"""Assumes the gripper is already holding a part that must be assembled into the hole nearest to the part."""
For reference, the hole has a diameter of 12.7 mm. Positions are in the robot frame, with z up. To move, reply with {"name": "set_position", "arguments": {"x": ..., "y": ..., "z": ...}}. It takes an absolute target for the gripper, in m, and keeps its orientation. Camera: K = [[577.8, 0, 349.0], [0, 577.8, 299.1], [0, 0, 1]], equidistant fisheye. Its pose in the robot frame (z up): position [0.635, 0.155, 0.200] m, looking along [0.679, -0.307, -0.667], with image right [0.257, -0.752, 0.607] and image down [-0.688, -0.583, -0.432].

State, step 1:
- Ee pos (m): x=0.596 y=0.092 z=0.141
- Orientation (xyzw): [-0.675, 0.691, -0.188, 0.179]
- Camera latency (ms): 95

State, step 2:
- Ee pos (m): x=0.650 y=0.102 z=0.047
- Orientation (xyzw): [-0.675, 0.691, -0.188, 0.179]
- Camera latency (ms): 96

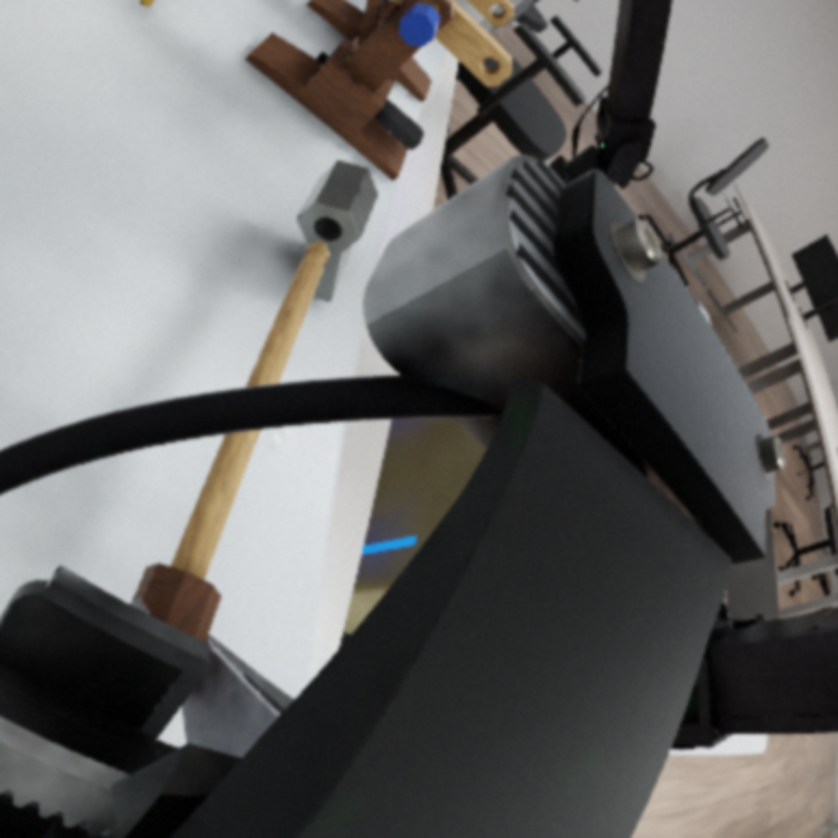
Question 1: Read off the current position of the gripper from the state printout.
x=0.650 y=0.102 z=0.047
